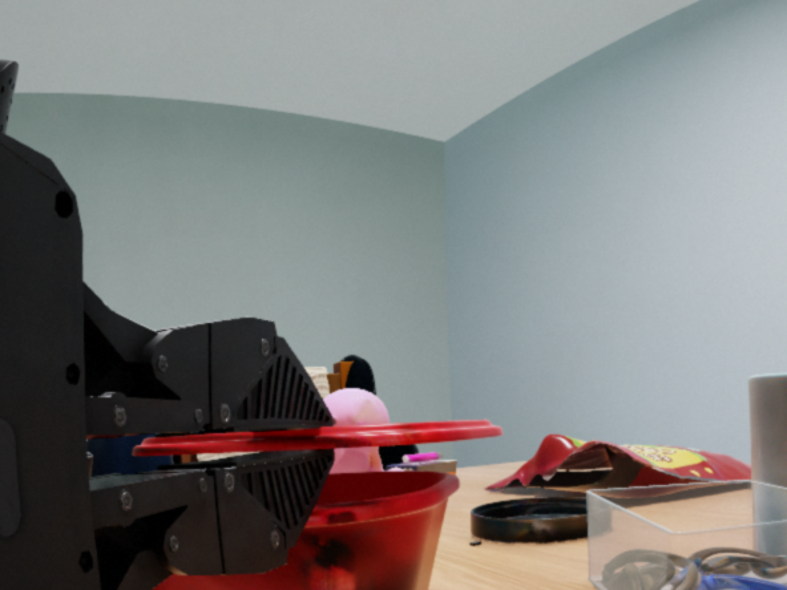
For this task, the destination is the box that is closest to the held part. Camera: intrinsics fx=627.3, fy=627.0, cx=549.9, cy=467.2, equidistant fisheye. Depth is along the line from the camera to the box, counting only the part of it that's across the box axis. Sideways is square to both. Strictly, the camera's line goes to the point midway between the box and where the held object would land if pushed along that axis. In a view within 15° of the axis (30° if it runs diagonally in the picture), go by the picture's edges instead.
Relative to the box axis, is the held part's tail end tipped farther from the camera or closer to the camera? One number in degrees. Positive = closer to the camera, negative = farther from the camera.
-0.3
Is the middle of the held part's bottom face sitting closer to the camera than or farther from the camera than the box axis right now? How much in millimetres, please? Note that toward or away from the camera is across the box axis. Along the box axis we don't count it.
Can't tell exactly from this view: probably between 17 mm closer and 6 mm farther. A closer look or another angle would help.
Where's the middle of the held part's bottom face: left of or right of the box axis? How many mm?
23 mm right
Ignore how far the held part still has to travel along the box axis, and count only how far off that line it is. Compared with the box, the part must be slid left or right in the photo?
Left
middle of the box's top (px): (261, 488)
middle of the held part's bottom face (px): (312, 444)
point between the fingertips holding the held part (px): (295, 440)
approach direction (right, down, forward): [0.04, 1.00, 0.09]
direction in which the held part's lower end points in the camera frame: [0.03, 1.00, 0.08]
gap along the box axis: 17 mm
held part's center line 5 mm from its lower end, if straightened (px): (311, 432)
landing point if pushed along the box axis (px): (315, 483)
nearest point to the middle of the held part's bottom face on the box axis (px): (258, 448)
